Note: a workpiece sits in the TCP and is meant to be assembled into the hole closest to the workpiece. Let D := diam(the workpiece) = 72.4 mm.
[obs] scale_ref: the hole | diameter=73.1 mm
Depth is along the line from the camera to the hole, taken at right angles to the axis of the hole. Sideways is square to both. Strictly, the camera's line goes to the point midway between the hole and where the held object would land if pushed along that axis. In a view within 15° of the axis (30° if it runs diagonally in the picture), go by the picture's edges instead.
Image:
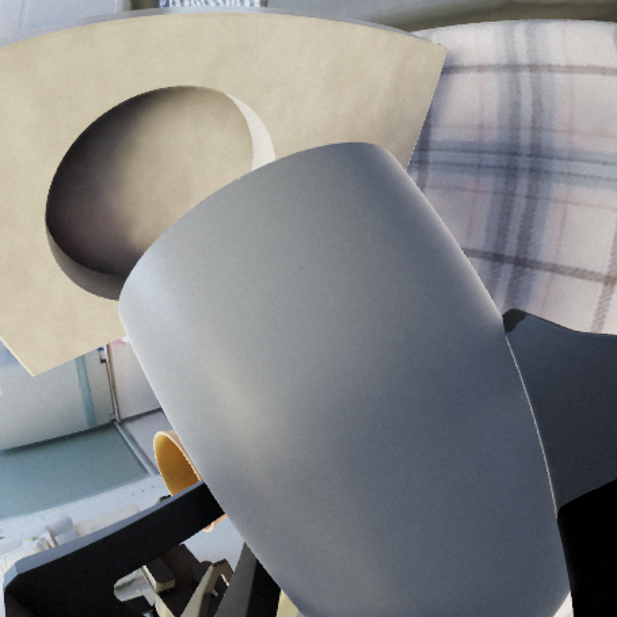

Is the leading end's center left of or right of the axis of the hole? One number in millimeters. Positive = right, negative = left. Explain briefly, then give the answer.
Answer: Leading end at [268, 256], hole at [171, 210]
Gap along the axis ≈ 33.1 mm
Pushed straight in, it lands at [204, 187]
Its miss has a component of 39.9 px right
Scale that way ≈ 3.44 px/mm
Offset = 39.9 / 3.44 = 11.6 mm
So: +11.6
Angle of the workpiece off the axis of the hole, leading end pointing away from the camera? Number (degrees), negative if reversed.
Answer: -15
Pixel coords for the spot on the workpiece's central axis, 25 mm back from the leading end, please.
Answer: [323, 349]
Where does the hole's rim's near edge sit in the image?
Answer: [92, 121]
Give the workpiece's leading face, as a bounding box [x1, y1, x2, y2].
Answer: [117, 139, 395, 333]
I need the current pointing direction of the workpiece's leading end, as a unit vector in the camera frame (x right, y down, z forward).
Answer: [-0.49, -0.83, 0.26]
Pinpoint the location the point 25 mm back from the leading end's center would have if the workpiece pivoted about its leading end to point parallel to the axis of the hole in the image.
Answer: [337, 334]
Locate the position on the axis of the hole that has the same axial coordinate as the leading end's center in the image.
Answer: [227, 285]
